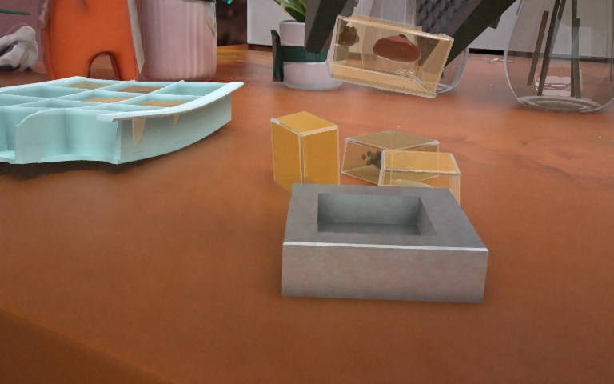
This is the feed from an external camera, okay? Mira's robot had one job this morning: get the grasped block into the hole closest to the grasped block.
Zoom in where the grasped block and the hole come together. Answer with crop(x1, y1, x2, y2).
crop(200, 0, 550, 350)
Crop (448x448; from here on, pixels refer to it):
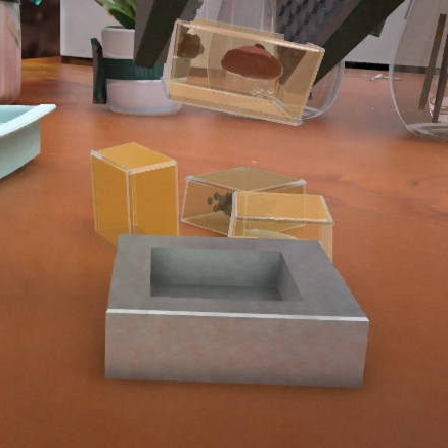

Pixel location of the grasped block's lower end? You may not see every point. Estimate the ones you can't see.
(225,102)

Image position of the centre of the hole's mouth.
(220,271)

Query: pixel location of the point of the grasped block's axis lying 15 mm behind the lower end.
(240,32)

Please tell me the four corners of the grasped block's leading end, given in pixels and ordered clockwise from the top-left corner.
(158,81), (276,104), (302,127), (164,101)

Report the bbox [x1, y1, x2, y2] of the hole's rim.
[149, 246, 304, 301]

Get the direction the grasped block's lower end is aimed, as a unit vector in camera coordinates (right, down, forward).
[-0.19, 0.93, 0.31]

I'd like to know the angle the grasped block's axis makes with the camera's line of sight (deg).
83°

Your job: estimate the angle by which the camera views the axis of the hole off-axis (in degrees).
71°

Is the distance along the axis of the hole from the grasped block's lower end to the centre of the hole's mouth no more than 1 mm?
no

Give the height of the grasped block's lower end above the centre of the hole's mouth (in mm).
37.5 mm

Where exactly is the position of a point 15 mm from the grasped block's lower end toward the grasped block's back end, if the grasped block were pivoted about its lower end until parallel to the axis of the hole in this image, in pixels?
(229,31)

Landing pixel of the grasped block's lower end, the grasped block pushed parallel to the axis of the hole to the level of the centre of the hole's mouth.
(215,266)

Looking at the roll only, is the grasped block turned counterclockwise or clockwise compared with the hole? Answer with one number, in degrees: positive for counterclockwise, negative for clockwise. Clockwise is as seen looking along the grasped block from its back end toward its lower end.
+2

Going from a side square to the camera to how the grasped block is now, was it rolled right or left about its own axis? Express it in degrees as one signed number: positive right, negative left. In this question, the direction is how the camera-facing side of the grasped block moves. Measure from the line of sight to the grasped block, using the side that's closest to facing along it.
+8

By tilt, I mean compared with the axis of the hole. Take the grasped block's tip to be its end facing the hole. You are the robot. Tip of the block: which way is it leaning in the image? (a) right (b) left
b

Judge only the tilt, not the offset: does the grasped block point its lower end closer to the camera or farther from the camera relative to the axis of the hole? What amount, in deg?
0°

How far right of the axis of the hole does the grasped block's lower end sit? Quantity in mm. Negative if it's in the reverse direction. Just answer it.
-1.3

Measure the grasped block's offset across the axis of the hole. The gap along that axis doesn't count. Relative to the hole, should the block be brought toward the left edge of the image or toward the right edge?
It should be brought toward the right edge.

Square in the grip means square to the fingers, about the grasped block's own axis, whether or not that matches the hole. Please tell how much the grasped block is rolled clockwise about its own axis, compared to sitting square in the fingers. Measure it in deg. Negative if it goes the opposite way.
+9

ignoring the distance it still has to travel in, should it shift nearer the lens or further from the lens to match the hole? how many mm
nearer the lens, 3.5 mm

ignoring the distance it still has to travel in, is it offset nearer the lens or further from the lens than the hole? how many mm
further from the lens, 3.5 mm
